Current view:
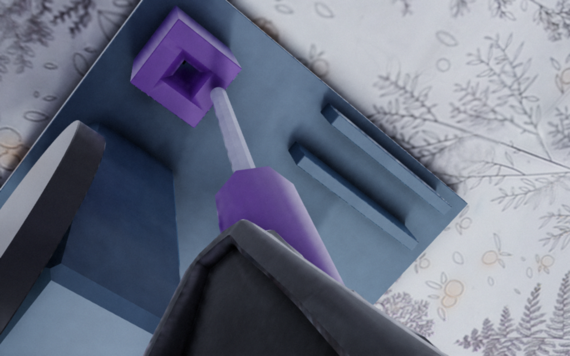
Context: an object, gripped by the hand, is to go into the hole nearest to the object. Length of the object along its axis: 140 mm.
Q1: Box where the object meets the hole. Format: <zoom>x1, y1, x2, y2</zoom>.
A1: <zoom>130, 0, 310, 180</zoom>
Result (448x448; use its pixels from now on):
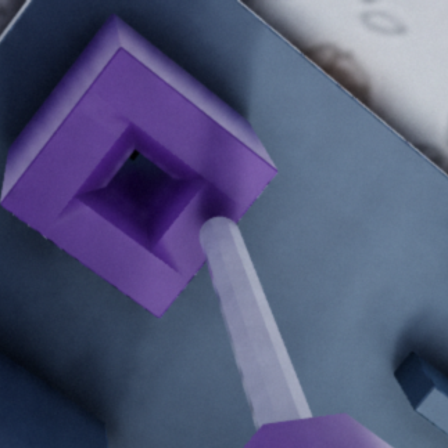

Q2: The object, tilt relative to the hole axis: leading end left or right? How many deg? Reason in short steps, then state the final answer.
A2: Leading end at (218,231)
50 mm back along its center line: (262,360)
If it were straight, that would be at (263,355)
The difference has a component of 0.9 px left
At about 9.73 px/mm, that's 0.9 / 9.73 = 0.1 mm
Its tail end leans asin(0.1 / 50) = 0° that way
Answer: 0°

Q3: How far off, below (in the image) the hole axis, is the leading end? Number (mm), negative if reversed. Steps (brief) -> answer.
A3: Leading end at (218,231), hole at (140,187)
Gap along the axis ≈ 2.7 mm
Pushed straight in, it lands at (216,226)
Its miss has a component of 42.3 px down in the image
Scale that way ≈ 7.39 px/mm
Offset = 42.3 / 7.39 = 5.7 mm
Answer: 5.7

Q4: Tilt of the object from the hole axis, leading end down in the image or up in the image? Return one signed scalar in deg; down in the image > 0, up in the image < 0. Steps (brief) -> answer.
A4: Leading end at (218,231)
50 mm back along its center line: (262,360)
If it were straight, that would be at (263,355)
The difference has a component of 5.7 px down in the image
At about 9.18 px/mm, that's 5.7 / 9.18 = 0.6 mm
Its tail end leans asin(0.6 / 50) = 1° that way, so its leading end points up in the image
Answer: -1
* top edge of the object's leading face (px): (217,214)
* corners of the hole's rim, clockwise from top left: (132,127), (201,180), (149,246), (79,195)
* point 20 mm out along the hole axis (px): (148,225)
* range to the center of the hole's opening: 20.4 cm
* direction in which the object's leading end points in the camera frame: [-0.19, -0.39, 0.90]
